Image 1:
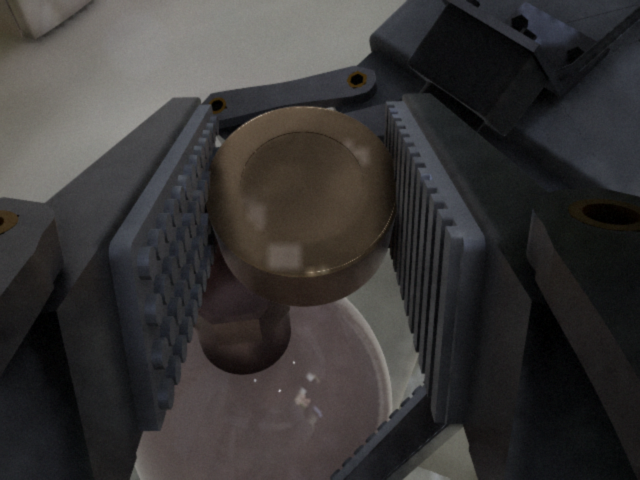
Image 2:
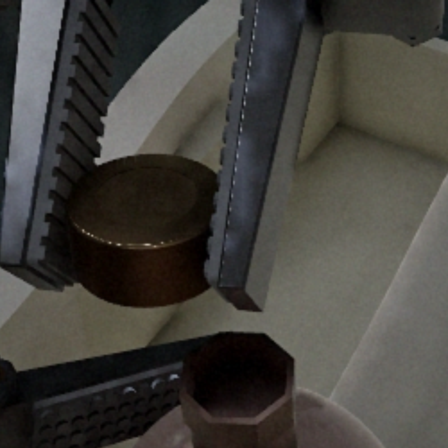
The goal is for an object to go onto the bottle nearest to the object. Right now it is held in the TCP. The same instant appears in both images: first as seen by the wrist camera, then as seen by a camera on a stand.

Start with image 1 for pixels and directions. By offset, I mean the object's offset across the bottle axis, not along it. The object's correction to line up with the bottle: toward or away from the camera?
Away

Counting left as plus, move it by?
14.5 mm

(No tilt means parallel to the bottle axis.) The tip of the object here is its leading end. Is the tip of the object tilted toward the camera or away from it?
away

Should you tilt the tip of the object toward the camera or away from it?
toward

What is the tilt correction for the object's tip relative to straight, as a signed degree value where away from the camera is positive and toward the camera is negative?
-10°
